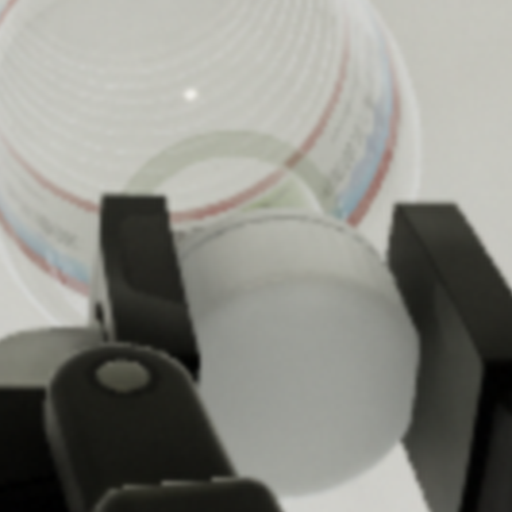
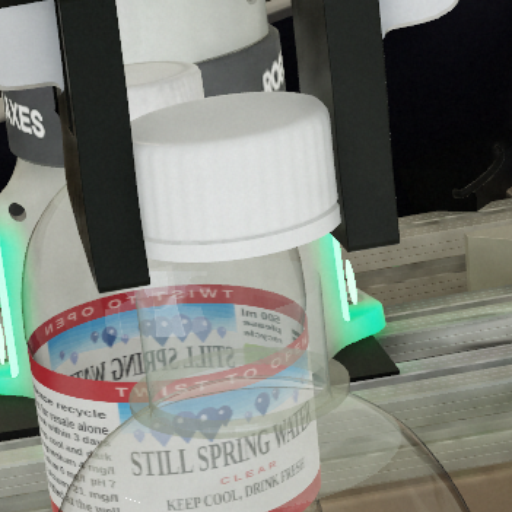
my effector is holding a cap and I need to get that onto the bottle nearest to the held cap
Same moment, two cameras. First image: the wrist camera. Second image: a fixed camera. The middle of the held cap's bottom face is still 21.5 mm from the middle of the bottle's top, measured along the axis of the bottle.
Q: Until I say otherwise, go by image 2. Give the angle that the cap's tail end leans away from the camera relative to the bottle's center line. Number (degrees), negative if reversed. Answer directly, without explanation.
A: 0
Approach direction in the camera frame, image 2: [0.15, 0.92, 0.37]
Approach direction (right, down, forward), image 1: [-0.02, -0.32, 0.95]
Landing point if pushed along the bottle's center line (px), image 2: [248, 380]
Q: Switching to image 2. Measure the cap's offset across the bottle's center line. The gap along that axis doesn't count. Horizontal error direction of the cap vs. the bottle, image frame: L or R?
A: R
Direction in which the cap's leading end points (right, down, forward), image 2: [0.15, 0.91, 0.37]
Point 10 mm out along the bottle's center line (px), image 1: [239, 285]
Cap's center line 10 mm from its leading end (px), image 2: [224, 152]
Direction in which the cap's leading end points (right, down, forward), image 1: [-0.01, -0.33, 0.95]
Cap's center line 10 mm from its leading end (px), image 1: [285, 369]
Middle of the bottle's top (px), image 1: [227, 249]
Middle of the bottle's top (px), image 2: [237, 384]
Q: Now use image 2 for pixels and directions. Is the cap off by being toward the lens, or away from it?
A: Away from the lens, 1 mm.
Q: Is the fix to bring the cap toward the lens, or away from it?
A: Toward the lens, 1 mm.
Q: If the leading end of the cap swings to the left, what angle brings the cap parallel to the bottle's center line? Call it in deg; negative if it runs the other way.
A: 0
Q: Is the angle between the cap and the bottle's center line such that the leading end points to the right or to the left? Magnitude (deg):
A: 0°
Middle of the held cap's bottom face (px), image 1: [270, 324]
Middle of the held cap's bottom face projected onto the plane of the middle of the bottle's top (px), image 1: [242, 242]
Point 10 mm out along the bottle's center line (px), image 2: [230, 314]
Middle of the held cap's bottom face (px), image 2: [233, 227]
